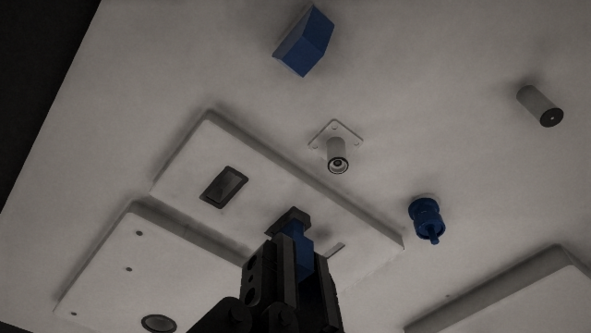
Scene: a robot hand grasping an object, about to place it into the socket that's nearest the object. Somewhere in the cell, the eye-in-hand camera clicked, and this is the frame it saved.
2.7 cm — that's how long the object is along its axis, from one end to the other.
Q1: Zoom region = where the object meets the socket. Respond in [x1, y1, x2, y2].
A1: [240, 180, 340, 280]
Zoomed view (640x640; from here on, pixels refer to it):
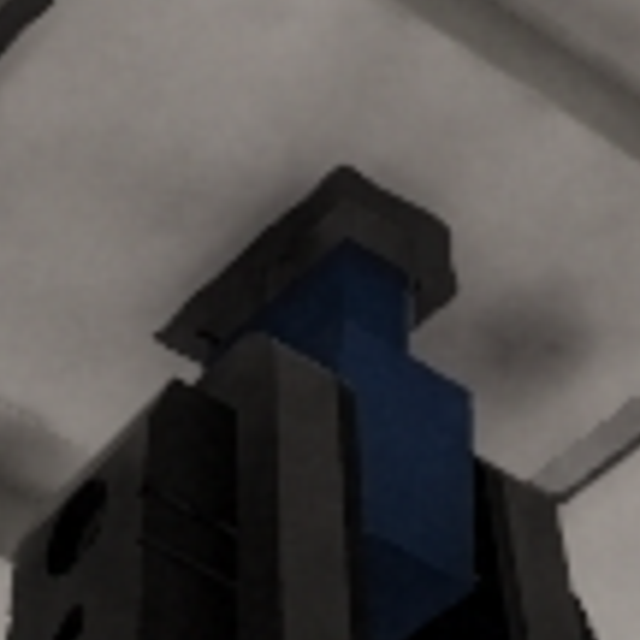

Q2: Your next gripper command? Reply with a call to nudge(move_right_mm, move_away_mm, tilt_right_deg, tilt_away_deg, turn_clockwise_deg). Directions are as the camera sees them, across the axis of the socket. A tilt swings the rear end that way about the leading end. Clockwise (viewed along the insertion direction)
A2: nudge(0.2, 0.2, 0, -2, 0)
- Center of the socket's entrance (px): (319, 299)
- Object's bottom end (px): (315, 320)
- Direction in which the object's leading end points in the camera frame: [0.02, -0.62, 0.79]
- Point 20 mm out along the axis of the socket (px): (310, 511)
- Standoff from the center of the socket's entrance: 2.3 mm
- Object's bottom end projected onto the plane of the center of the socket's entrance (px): (316, 297)
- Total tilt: 2°
